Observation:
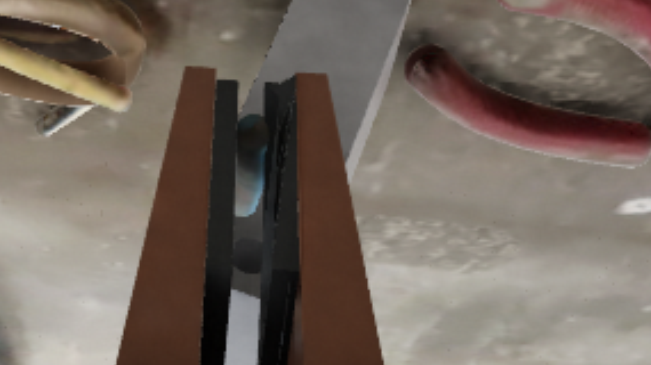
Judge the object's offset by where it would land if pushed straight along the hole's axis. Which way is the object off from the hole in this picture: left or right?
left

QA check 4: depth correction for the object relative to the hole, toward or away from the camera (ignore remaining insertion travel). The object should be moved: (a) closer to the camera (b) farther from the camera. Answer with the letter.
a

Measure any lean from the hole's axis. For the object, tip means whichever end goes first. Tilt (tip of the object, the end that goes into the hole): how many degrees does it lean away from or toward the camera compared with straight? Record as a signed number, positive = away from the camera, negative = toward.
12°

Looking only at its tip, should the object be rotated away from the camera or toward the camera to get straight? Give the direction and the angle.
Toward the camera, 12°

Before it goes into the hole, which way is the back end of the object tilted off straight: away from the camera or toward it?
The back end is tilted 12° toward the camera.
